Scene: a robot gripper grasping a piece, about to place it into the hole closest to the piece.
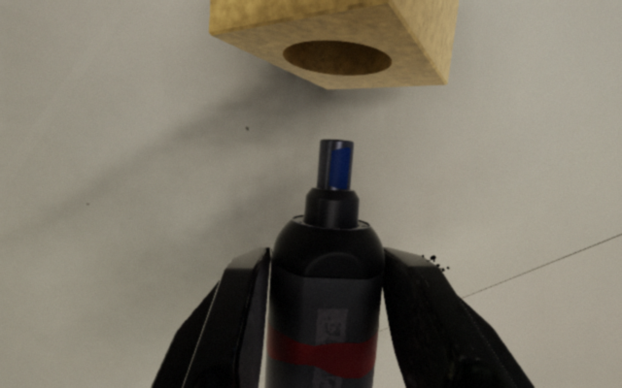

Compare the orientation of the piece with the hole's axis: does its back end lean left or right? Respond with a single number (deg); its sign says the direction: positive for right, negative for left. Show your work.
Leading end at (337, 140)
50 mm back along its center line: (324, 299)
If it were straight, that would be at (321, 299)
The difference has a component of 2.7 px right
At about 3.16 px/mm, that's 2.7 / 3.16 = 0.9 mm
Its back end leans asin(0.9 / 50) = 1° that way, so its leading end points left
So: 1
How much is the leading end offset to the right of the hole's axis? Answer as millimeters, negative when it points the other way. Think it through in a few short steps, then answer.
Leading end at (337, 140), hole at (336, 60)
Gap along the axis ≈ 22.1 mm
Pushed straight in, it lands at (344, 63)
Its miss has a component of 8.0 px right
Scale that way ≈ 3.5 px/mm
Offset = 8.0 / 3.5 = 2.3 mm
So: 2.3
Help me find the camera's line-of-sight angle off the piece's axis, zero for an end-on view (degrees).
87
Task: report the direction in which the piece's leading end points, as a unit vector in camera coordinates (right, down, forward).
[0.07, -0.99, -0.12]
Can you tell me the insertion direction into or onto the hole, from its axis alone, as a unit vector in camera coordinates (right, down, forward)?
[0.09, -0.99, -0.12]
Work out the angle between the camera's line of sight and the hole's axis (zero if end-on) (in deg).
73
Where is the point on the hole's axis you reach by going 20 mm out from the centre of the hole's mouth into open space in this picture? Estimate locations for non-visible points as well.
(330, 132)
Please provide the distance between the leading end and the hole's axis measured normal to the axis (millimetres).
3.4
